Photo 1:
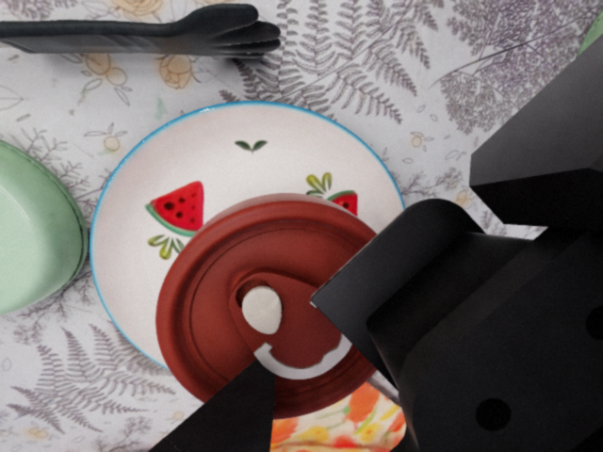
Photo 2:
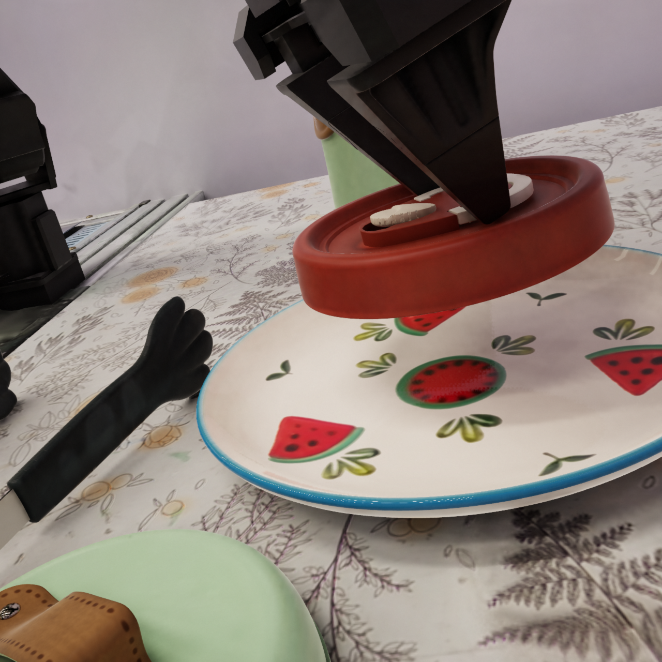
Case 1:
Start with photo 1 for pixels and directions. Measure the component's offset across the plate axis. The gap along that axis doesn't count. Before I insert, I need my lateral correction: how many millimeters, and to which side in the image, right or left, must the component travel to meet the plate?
9.4 mm, left
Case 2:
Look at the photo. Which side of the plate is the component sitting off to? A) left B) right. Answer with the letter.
B
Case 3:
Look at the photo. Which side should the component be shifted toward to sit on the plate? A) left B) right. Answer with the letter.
A
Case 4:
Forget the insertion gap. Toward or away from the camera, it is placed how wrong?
Too far away from the camera
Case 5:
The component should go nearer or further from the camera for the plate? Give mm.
Nearer, 1.1 mm.
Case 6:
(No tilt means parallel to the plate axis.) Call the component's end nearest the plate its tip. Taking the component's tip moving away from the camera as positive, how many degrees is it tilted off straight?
3°
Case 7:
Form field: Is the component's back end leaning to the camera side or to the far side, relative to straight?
The back end leans 3° to the camera side.
